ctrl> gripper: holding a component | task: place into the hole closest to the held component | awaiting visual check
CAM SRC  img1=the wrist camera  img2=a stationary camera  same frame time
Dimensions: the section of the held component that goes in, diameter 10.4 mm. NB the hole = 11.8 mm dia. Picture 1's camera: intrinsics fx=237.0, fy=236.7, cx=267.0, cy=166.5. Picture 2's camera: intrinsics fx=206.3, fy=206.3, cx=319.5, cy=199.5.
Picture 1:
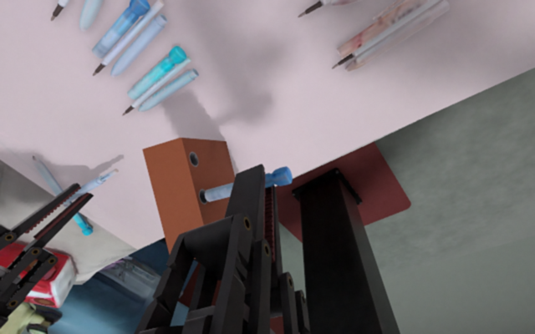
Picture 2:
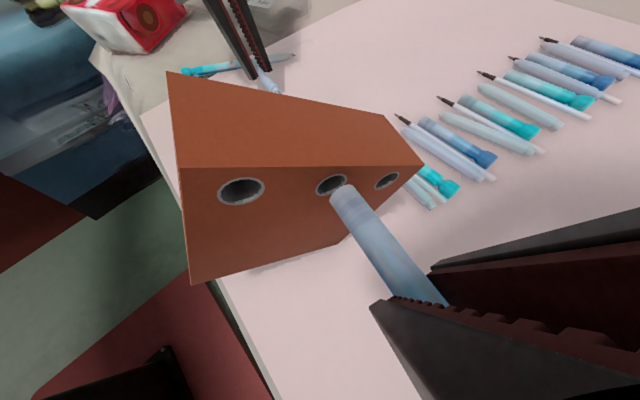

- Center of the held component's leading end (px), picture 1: (208, 195)
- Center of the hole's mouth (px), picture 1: (203, 196)
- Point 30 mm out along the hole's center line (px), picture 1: (234, 189)
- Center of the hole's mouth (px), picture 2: (331, 185)
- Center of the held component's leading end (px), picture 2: (341, 194)
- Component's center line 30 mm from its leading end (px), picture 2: (395, 266)
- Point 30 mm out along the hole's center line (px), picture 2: (369, 256)
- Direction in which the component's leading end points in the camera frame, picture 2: [-0.48, -0.72, 0.50]
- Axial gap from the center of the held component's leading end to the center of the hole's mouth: 6.4 mm
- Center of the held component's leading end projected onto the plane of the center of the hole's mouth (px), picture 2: (334, 181)
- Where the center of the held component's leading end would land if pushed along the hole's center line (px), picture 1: (202, 197)
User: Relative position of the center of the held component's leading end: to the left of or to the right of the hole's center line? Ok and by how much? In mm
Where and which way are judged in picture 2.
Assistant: Right, 1.7 mm
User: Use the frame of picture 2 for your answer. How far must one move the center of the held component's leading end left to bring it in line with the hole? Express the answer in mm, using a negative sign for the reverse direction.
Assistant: +1.7
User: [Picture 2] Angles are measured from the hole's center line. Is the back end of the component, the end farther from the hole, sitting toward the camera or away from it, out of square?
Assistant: Toward the camera
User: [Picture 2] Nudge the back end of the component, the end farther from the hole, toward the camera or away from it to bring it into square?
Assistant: Away from it
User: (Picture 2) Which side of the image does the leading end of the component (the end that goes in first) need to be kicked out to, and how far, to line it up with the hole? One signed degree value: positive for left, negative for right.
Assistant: -7°
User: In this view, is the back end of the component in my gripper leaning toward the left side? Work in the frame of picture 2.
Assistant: No
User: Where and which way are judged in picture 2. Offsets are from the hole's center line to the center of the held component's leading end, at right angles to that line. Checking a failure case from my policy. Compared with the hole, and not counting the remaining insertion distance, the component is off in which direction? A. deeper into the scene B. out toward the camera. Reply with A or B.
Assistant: B
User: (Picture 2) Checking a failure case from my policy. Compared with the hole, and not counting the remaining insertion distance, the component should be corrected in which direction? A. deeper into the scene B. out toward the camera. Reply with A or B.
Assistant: A
